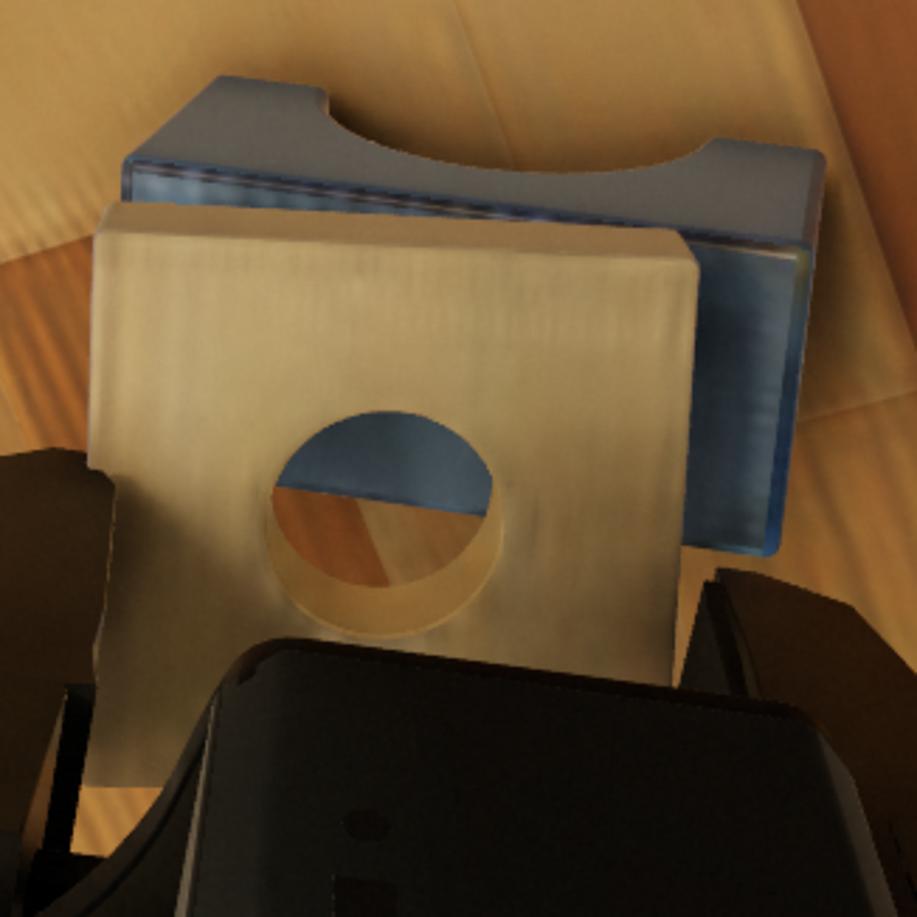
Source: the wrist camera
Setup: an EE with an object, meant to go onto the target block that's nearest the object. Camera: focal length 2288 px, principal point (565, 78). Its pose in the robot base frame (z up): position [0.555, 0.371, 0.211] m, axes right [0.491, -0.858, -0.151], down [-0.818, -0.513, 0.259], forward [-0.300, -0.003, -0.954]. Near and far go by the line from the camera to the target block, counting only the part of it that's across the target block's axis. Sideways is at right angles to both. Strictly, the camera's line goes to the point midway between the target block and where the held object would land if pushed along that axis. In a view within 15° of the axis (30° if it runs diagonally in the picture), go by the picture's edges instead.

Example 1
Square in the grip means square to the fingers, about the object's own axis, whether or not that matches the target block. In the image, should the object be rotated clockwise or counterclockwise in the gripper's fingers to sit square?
clockwise
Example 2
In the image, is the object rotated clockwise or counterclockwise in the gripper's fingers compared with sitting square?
counterclockwise
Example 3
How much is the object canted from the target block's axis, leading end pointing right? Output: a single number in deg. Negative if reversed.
-10
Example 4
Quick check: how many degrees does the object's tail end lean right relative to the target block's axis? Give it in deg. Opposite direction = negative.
10
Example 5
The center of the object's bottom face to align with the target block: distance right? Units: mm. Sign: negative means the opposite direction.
0.2
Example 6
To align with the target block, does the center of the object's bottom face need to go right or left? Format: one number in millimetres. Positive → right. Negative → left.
0.2
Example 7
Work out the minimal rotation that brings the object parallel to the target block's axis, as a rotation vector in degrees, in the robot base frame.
[-10, -12, 0]
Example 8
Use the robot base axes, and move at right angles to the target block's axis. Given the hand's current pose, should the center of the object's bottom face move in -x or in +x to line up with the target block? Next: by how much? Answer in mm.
+x, 0.5 mm
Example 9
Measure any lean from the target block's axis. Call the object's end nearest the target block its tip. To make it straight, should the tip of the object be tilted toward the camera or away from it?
The tip should be tilted 12° toward the camera.
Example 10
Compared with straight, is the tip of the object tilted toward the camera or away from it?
The tip is tilted 12° away from the camera.
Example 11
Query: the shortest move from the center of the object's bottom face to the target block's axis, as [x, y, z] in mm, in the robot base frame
[0.5, -0.1, 0.0]
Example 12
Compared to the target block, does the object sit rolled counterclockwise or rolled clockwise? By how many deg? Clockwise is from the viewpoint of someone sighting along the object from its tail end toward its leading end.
counterclockwise, 1°
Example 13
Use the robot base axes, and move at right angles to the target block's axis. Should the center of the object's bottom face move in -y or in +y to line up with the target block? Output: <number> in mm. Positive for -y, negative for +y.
0.1
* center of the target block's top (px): (448, 361)
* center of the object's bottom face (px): (385, 475)
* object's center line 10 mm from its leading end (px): (389, 520)
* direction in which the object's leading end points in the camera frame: [-0.10, -0.16, 0.98]
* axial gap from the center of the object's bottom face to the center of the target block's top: 22.8 mm
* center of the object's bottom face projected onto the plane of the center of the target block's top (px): (444, 364)
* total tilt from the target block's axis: 16°
